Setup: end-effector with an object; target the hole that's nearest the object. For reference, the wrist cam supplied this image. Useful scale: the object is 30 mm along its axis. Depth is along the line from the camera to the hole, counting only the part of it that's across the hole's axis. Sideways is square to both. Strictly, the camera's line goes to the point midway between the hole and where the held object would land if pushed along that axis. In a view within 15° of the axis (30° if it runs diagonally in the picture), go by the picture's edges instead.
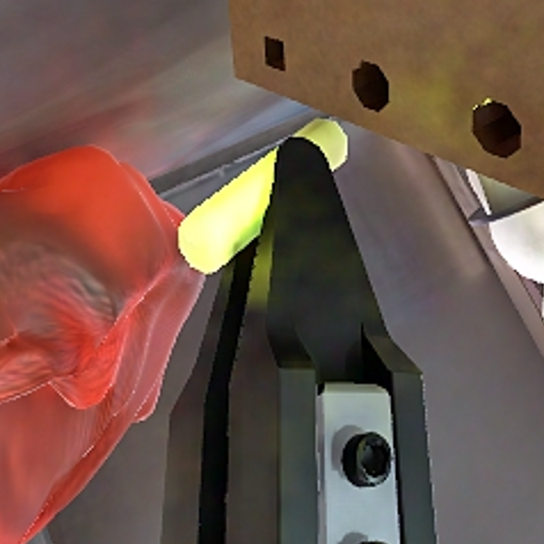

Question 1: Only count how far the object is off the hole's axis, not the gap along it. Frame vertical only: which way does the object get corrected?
Toward the top
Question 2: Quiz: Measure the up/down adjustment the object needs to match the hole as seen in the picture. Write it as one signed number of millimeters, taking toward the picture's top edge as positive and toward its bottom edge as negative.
+5 mm
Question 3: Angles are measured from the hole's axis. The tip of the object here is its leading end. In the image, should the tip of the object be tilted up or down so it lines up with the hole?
down
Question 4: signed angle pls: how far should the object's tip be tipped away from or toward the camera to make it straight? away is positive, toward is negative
-5°
